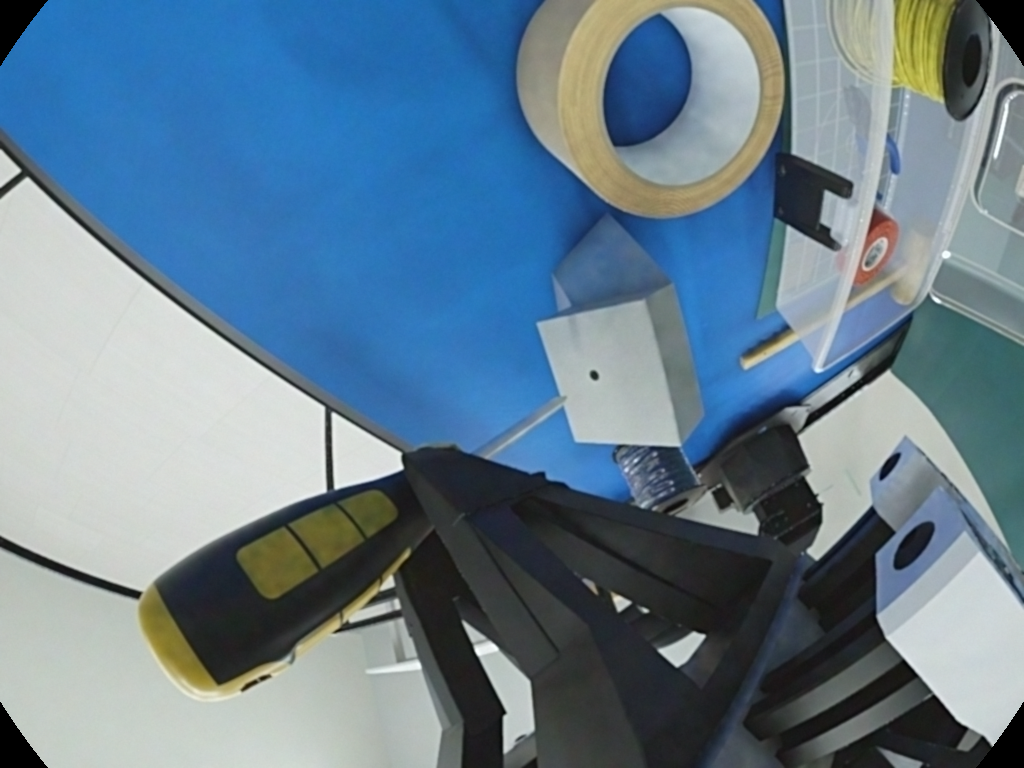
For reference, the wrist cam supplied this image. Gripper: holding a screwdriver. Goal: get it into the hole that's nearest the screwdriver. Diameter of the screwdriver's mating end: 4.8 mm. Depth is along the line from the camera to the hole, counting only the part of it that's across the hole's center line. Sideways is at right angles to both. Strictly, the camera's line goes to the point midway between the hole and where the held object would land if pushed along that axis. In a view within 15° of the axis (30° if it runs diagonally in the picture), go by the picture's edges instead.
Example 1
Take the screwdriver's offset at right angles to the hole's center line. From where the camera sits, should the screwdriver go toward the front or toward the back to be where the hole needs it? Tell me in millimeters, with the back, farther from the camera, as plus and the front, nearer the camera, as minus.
-2.7 mm
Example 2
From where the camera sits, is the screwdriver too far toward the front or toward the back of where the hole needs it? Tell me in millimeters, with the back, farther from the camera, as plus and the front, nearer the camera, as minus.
+2.7 mm
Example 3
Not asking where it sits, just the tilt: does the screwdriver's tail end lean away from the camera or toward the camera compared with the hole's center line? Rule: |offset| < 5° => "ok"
Toward
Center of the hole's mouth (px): x=594, y=375
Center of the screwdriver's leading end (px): x=566, y=397
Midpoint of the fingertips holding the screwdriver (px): x=418, y=485
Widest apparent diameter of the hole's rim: 12 px
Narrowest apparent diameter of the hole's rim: 9 px
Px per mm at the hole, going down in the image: 2.2
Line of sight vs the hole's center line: 41°
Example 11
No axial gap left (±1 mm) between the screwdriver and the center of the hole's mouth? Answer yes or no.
No
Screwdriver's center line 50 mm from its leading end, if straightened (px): x=481, y=454
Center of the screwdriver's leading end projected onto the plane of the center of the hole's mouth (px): x=591, y=379
